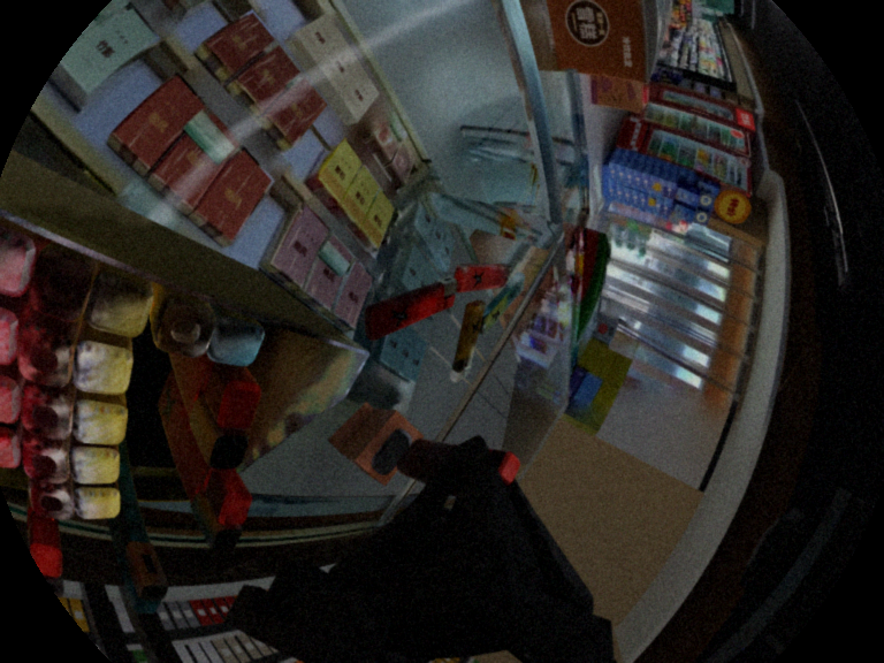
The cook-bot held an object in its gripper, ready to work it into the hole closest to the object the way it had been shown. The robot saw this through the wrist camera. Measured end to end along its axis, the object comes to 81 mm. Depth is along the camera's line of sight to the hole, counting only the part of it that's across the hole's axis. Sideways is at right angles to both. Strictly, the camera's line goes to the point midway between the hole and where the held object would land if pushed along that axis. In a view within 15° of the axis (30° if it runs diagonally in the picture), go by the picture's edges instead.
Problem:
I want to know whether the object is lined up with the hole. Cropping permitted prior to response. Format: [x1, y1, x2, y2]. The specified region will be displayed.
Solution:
[330, 390, 450, 510]
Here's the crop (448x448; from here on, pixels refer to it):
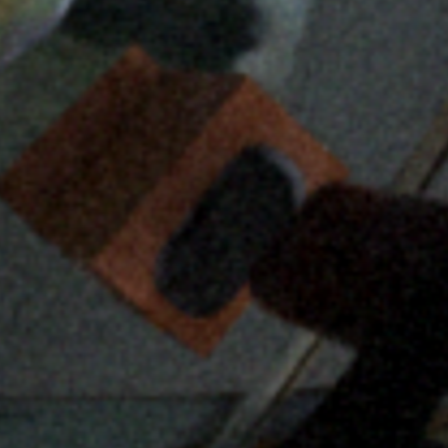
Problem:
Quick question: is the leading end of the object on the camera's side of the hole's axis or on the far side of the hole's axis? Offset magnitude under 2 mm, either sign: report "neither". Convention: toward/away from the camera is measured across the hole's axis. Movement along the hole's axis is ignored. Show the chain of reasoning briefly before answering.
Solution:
Leading end at [301, 246], hole at [231, 230]
Gap along the axis ≈ 10.5 mm
Pushed straight in, it lands at [273, 237]
Its miss has a component of 42.2 px away from the camera
Scale that way ≈ 5.74 px/mm
Offset = 42.2 / 5.74 = 7.4 mm
So: Far side
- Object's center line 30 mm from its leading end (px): [397, 275]
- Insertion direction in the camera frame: [-0.51, 0.20, 0.84]
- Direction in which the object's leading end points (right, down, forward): [-0.50, 0.21, 0.84]
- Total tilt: 0 degrees
